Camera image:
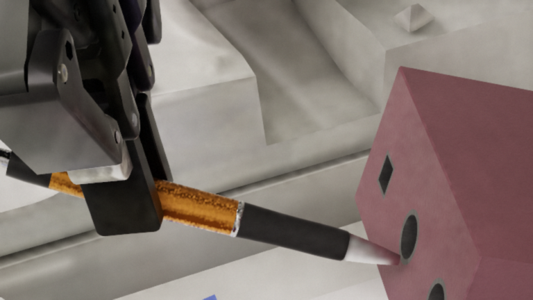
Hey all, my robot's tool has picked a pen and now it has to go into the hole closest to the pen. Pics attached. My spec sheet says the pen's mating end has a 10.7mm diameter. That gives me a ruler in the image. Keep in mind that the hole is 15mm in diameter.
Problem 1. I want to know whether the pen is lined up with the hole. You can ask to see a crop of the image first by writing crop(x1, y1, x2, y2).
crop(260, 130, 430, 300)
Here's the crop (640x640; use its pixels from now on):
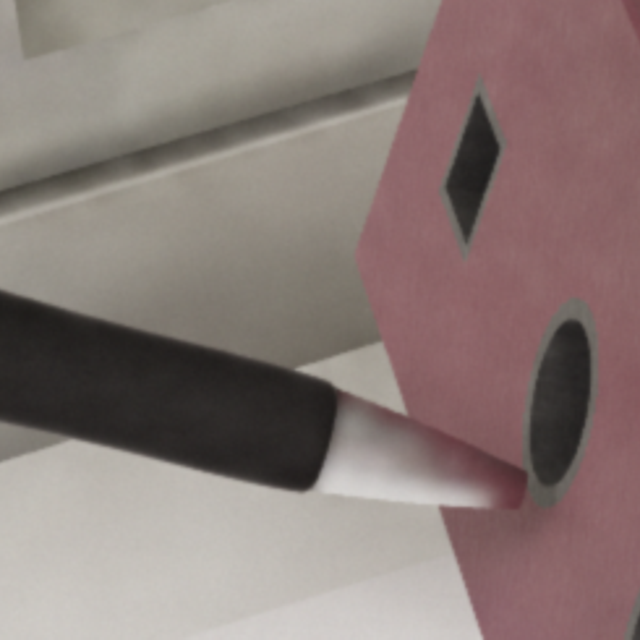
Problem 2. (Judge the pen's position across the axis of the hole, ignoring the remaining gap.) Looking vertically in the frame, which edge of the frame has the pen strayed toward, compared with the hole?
The bottom edge
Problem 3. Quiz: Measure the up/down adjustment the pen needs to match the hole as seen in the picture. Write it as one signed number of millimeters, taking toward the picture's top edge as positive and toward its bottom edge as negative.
+8 mm
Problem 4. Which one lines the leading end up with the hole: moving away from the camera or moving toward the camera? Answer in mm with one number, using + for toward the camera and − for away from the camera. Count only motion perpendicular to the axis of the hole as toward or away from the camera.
-5
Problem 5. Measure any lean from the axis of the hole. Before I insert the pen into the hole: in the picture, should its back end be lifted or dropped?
Dropped
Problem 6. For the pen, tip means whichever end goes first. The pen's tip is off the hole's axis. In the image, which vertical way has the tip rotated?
Down
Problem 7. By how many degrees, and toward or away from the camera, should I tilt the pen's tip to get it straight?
9 degrees, away from the camera.
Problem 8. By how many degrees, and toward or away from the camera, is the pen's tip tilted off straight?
9 degrees, toward the camera.
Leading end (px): [522, 490]
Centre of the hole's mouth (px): [560, 403]
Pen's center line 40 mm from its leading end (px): [81, 376]
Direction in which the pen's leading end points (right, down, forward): [0.96, 0.25, 0.09]
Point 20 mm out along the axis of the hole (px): [346, 368]
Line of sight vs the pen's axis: 80°
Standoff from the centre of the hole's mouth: 4 mm
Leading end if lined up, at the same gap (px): [519, 396]
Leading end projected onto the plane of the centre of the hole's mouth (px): [563, 497]
